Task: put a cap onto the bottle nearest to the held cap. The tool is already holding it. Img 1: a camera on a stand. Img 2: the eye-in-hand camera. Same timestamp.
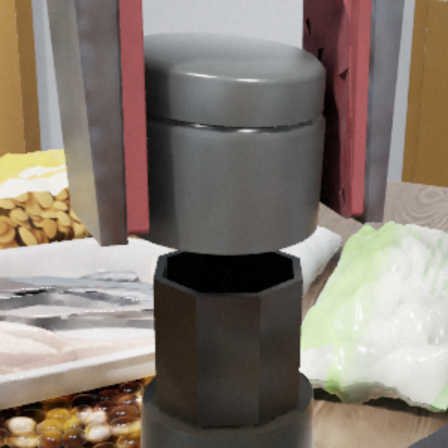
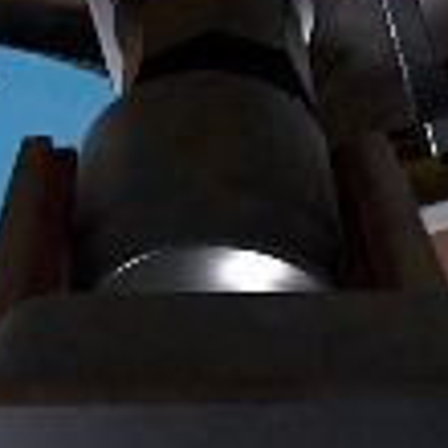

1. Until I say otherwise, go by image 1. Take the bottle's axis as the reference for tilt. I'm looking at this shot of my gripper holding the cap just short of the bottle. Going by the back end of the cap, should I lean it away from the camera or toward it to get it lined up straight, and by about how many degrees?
Away from the camera, 2.2°

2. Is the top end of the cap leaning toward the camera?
Yes

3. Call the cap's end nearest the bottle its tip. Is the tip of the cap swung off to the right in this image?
No.

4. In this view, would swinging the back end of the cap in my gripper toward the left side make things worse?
No

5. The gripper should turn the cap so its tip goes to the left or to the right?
So the tip goes to the right.

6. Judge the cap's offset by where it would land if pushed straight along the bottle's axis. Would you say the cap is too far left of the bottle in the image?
Yes

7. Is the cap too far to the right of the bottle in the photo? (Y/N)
N

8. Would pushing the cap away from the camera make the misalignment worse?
No

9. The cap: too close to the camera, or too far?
Too close
